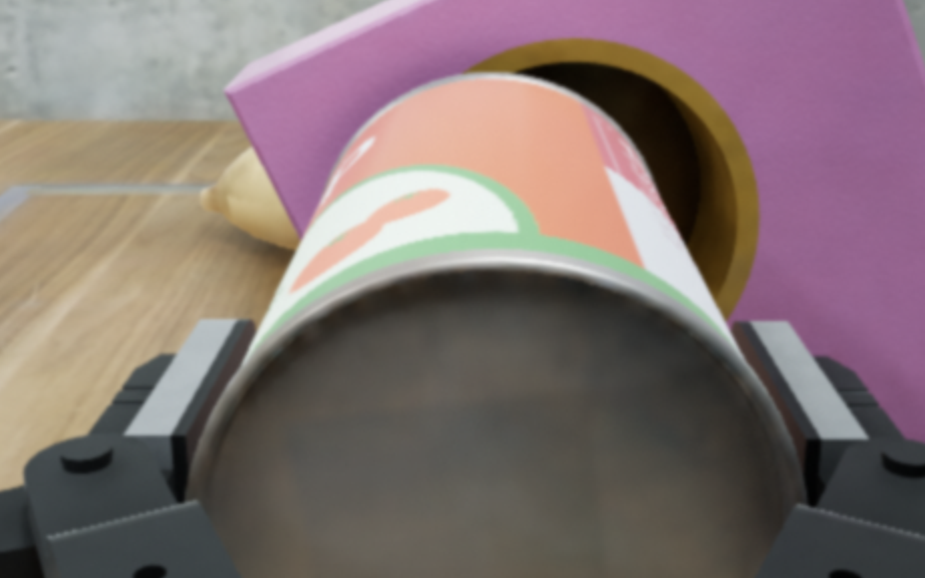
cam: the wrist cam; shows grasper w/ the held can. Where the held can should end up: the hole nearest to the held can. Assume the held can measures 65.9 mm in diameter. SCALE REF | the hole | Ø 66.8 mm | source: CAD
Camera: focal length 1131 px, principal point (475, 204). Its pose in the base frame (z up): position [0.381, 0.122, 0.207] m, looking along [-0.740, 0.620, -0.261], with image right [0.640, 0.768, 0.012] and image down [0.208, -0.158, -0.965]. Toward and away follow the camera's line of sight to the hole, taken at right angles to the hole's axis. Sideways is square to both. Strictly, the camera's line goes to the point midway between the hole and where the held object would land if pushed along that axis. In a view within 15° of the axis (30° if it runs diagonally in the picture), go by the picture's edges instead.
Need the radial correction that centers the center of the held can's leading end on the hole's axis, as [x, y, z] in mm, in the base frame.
[9.4, 12.9, 0.5]

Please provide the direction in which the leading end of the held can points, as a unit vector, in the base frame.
[-0.76, 0.65, 0.03]

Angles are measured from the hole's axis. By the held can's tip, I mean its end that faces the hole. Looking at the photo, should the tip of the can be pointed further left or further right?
It should be pointed further left.

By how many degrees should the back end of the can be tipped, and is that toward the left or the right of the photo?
4°, toward the right.

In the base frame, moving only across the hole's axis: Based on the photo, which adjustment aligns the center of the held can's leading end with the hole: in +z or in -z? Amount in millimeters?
+z, 1 mm
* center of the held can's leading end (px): (490, 242)
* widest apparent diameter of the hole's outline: 342 px
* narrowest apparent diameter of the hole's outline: 322 px
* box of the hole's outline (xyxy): [398, 62, 736, 389]
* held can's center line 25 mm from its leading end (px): (490, 290)
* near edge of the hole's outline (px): (510, 73)
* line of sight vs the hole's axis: 19 degrees
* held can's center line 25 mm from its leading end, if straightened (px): (501, 286)
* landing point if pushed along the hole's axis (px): (488, 235)
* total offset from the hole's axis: 16 mm
